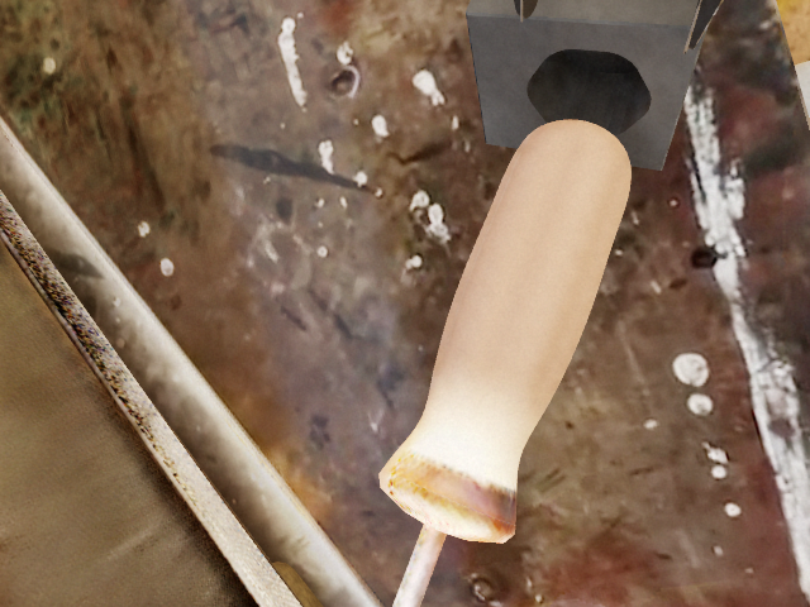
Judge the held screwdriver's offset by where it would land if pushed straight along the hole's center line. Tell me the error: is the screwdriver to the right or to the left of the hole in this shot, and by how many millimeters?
To the right, 2 millimeters
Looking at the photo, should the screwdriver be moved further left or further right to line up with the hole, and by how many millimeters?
Further left, 2 mm
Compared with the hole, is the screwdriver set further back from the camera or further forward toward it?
Further back
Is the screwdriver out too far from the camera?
Yes
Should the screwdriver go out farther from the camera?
No
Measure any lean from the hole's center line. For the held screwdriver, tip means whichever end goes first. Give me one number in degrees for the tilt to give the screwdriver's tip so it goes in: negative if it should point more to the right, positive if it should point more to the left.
+2°
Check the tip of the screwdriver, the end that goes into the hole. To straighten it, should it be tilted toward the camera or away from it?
Away from it
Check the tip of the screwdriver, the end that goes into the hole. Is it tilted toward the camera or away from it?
Toward the camera
